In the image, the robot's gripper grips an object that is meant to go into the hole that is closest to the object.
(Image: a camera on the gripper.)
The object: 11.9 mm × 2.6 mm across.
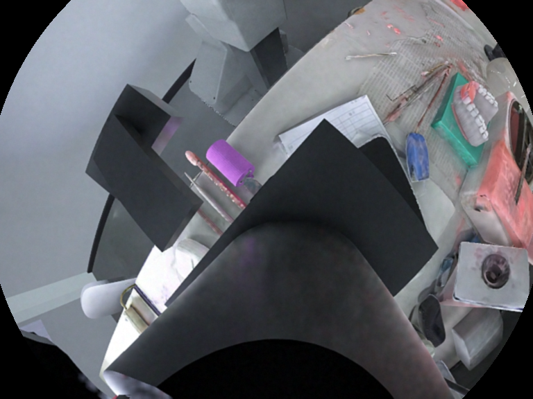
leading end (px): [245, 178]
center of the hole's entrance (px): [245, 176]
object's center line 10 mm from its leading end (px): [253, 186]
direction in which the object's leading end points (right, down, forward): [-0.72, -0.68, 0.14]
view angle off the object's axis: 73°
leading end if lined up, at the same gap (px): [247, 178]
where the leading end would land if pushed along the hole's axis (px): [243, 177]
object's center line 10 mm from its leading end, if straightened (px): [253, 186]
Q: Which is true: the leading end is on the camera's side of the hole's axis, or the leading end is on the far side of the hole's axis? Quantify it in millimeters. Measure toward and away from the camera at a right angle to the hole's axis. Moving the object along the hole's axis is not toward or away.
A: Unclear from this view: somewhere between 7.0 mm to the camera's side and 7.0 mm to the far side. I'd look again from closer, or from another side.
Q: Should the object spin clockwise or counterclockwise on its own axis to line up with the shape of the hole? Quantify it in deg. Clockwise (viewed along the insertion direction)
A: Can't tell exactly from this view: probably between 7° clockwise and 28° counterclockwise. A closer look or another angle would help.
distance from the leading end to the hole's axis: 5.4 mm
